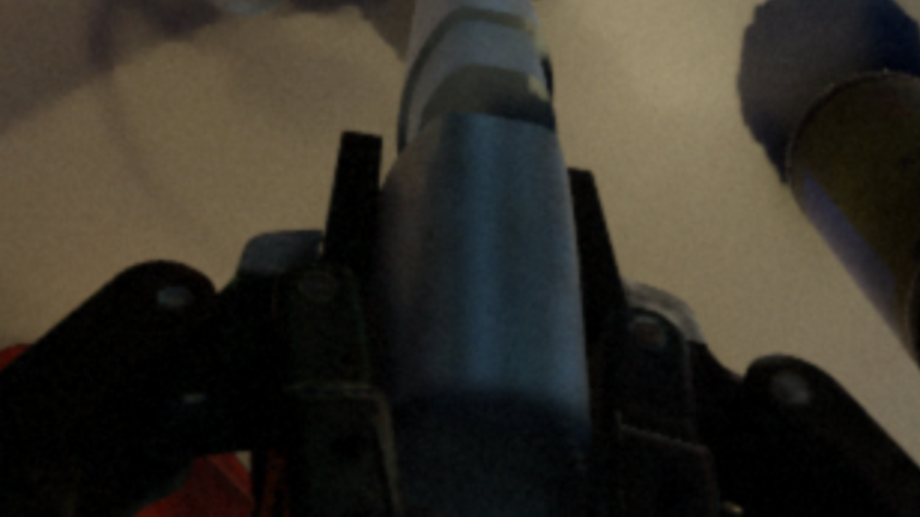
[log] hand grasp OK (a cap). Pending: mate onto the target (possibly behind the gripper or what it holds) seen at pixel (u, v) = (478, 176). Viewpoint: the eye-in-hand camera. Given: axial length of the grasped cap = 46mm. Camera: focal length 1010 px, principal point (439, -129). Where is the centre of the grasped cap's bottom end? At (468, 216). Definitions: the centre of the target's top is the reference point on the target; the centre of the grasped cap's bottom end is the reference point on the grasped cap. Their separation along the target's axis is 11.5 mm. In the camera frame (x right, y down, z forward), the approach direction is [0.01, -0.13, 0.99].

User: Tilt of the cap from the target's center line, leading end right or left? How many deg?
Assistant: Right, 3°
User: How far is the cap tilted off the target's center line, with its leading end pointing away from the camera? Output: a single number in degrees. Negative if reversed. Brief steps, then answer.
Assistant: If it were straight, the cap would be seen about 27° from end-on
It's seen about 49° from end-on
Its back end leans 49 - 27 = 22° away from the camera, so its leading end points toward the camera
So: -22
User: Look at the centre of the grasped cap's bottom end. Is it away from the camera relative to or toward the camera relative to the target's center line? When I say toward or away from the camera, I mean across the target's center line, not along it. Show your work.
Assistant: Leading end at (468, 216), target at (478, 176)
Gap along the axis ≈ 11.5 mm
Pushed straight on, it lands at (467, 185)
Its miss has a component of 8.0 px away from the camera
Scale that way ≈ 5.49 px/mm
Offset = 8.0 / 5.49 = 1.5 mm
So: Away
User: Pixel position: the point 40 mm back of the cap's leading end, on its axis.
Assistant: (465, 467)
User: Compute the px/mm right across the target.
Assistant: 5.8
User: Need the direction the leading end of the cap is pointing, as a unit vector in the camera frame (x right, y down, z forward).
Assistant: [0.04, -0.50, 0.86]
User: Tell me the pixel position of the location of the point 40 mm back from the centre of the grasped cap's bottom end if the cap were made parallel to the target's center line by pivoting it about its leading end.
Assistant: (475, 370)
